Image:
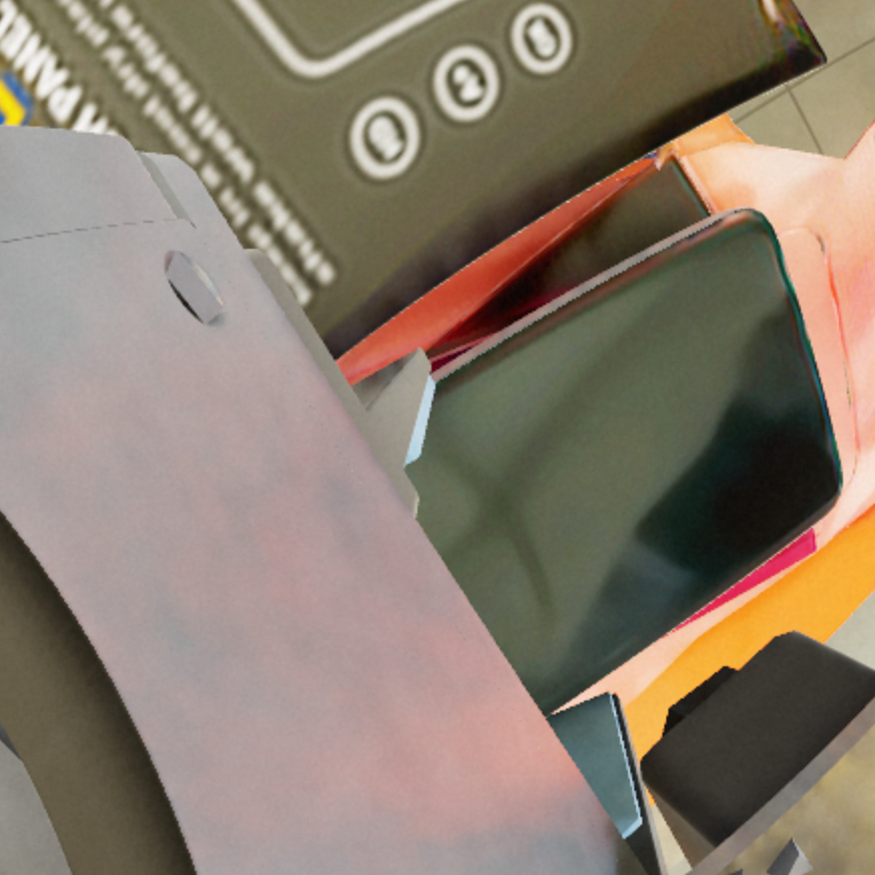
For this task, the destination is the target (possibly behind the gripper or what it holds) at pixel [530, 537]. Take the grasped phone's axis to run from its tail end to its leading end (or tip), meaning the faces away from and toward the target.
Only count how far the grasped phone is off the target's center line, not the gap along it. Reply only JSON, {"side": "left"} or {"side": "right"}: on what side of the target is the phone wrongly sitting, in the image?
{"side": "left"}
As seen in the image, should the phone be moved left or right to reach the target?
Right
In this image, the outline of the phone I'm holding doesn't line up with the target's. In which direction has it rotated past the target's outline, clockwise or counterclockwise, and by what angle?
Counterclockwise, 9°.
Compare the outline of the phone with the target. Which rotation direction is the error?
Counterclockwise
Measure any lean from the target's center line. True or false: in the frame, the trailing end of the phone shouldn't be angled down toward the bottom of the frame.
False
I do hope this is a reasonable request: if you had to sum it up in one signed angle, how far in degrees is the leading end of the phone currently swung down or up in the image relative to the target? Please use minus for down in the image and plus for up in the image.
-3°
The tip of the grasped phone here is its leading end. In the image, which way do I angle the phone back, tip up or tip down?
Tip up
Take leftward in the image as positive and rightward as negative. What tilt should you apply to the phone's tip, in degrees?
-2°
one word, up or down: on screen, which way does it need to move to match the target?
down
